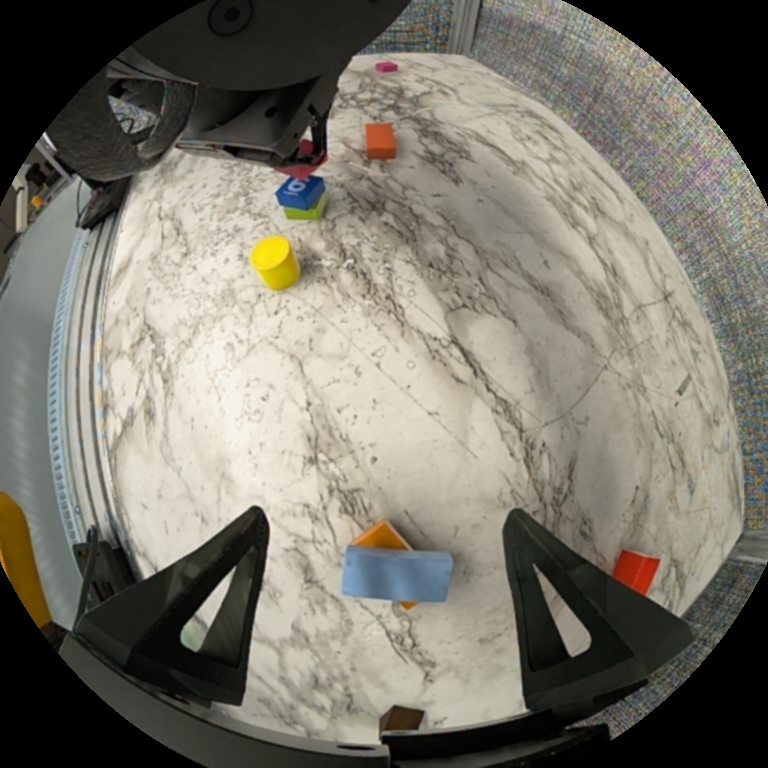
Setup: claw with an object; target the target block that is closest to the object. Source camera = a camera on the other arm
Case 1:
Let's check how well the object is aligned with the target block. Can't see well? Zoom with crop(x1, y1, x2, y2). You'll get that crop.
crop(240, 120, 360, 240)
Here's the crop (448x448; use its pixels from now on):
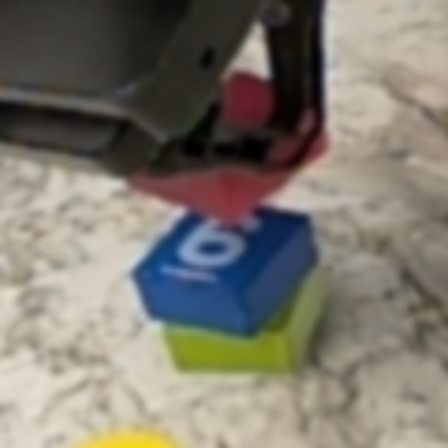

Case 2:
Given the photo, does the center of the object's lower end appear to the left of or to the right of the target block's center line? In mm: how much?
Right, 5.4 mm

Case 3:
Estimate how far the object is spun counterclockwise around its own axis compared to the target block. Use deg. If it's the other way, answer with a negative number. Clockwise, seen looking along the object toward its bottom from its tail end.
-9.1

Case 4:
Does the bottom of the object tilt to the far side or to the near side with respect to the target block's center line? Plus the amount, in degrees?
Far side, 4.7°

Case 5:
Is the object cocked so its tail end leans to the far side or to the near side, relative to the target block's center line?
Near side

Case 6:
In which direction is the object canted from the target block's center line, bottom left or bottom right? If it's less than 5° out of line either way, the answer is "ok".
ok

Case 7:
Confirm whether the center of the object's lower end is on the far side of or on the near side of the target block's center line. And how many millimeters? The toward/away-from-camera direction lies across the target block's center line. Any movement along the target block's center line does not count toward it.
Near side, 1.9 mm

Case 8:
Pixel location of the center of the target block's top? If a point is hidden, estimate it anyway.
(219, 240)

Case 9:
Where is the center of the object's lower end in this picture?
(226, 167)

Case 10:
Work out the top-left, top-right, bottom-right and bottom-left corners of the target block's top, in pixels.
(201, 193), (313, 211), (239, 294), (125, 272)

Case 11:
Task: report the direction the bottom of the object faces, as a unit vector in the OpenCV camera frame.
[-0.08, 0.14, 0.99]

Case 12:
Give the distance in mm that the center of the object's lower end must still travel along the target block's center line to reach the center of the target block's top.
20.2 mm

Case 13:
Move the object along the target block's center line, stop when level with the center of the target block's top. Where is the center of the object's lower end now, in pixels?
(244, 237)

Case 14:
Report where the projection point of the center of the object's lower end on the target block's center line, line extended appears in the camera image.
(199, 170)
